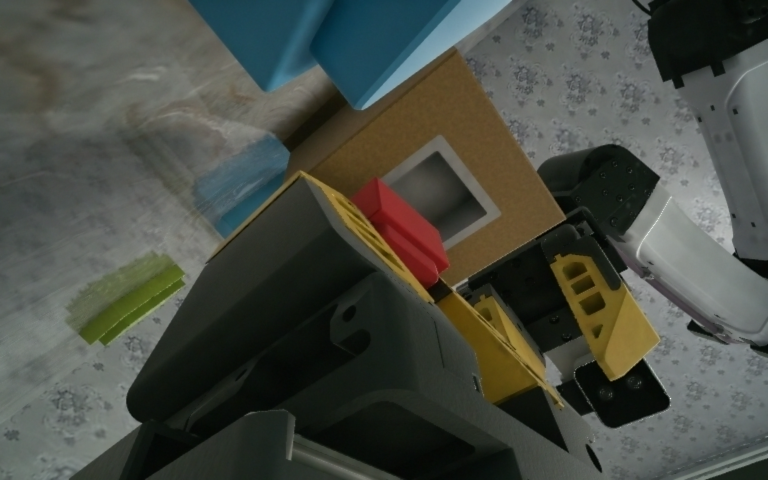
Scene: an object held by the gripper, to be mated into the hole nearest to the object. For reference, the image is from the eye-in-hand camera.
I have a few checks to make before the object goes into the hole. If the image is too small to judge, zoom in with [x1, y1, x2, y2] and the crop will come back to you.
[150, 0, 550, 400]
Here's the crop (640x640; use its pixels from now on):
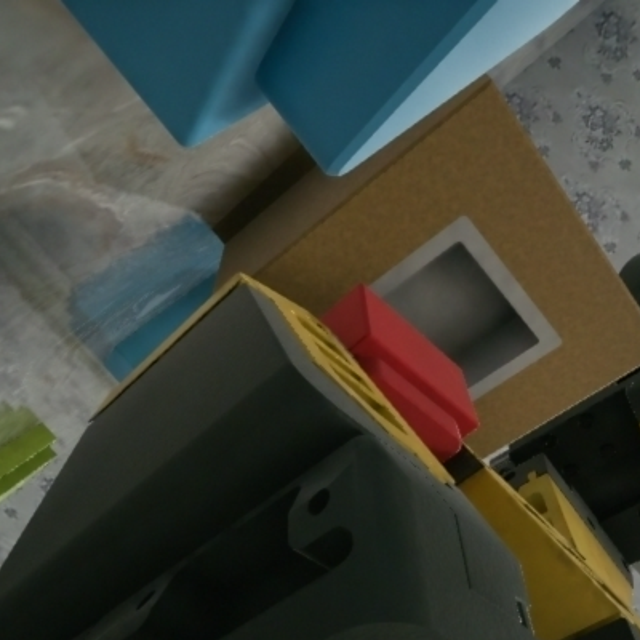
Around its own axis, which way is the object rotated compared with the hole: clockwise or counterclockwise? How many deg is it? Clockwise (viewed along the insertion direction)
Counterclockwise, 5°
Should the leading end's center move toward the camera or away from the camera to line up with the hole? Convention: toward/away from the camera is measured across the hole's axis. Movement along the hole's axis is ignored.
Away
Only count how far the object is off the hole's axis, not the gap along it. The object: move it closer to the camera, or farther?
Farther
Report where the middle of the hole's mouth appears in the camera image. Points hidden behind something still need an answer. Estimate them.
(440,336)
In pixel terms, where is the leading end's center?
(360,374)
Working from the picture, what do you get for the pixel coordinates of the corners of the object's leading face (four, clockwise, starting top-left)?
(255,378), (360,280), (462,370), (360,451)
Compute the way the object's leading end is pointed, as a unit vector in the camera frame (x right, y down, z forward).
[-0.09, -0.59, 0.80]
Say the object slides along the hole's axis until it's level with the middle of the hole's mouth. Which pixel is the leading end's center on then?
(356,331)
